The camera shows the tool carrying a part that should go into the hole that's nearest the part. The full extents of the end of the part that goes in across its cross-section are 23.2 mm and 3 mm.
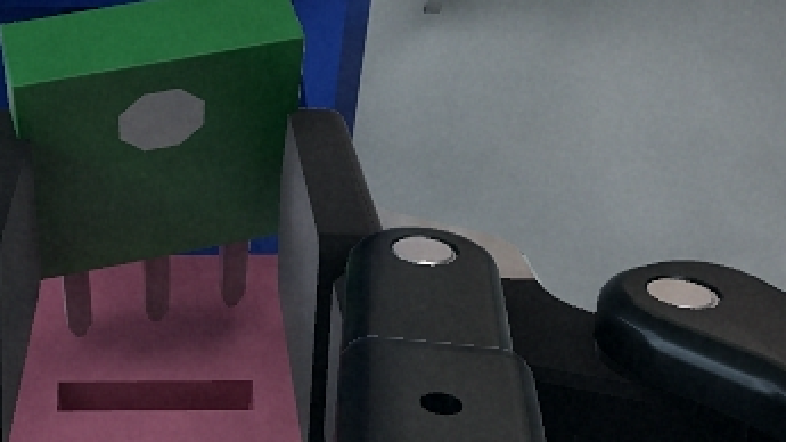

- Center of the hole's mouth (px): (155, 395)
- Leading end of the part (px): (156, 318)
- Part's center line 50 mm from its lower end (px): (151, 56)
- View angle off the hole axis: 25°
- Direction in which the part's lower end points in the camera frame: [0.01, 0.69, 0.73]
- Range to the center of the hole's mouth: 18.2 cm
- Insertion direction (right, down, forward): [0.00, 0.64, 0.77]
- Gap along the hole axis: 0.27 cm
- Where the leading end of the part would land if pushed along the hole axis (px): (156, 328)
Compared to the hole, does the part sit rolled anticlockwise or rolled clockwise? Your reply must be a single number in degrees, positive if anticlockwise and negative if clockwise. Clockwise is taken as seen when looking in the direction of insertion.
12
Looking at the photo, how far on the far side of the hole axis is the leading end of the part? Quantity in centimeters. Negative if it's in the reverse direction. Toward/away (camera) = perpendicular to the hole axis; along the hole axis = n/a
0.95
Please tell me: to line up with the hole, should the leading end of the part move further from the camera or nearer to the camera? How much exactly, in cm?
Nearer, 0.95 cm
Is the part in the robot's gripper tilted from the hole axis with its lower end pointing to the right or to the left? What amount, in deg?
Right, 1°
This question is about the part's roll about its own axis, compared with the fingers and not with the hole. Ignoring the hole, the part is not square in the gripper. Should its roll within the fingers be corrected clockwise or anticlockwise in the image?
Clockwise
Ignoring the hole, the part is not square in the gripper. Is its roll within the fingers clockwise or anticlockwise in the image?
Anticlockwise
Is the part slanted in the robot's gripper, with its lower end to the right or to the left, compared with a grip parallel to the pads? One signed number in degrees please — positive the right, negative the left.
1
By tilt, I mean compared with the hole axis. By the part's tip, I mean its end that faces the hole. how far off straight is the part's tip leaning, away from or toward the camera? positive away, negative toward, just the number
-3°
